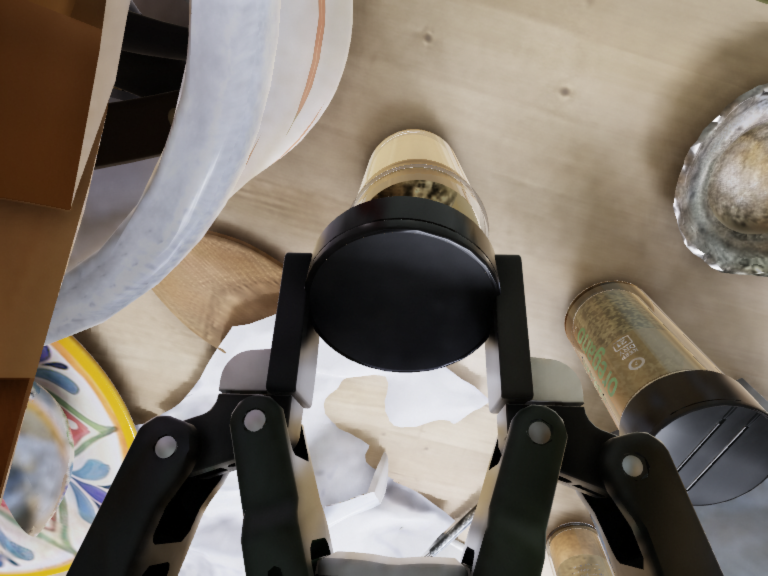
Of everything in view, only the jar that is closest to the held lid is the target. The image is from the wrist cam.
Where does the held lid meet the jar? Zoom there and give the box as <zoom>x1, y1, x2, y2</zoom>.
<zoom>180, 130, 500, 450</zoom>
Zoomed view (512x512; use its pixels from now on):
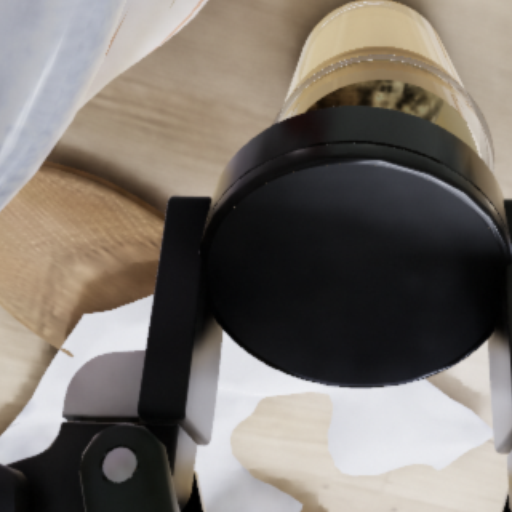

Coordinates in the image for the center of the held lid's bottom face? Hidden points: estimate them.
x=357, y=235

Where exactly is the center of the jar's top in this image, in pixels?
x=379, y=183

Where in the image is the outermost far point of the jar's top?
x=381, y=285

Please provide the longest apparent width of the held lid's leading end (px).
298 px

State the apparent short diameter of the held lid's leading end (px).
232 px

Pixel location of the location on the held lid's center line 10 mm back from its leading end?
x=354, y=274

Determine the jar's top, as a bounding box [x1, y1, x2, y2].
[266, 68, 495, 284]

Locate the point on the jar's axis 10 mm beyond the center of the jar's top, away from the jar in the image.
x=380, y=201

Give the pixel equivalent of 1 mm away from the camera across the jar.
4.7

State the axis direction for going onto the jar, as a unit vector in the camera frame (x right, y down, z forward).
[0.04, -0.42, 0.91]

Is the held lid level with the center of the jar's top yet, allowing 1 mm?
No

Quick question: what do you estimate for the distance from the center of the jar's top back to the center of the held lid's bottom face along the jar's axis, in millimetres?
26.5 mm

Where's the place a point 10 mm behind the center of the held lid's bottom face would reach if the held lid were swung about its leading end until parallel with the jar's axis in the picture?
x=356, y=260

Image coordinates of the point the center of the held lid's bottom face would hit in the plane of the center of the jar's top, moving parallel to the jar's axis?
x=357, y=182

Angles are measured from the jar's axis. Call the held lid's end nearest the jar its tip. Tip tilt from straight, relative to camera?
15° toward the camera.

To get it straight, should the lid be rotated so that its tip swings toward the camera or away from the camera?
Away from the camera

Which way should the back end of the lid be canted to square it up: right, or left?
It should be canted right.
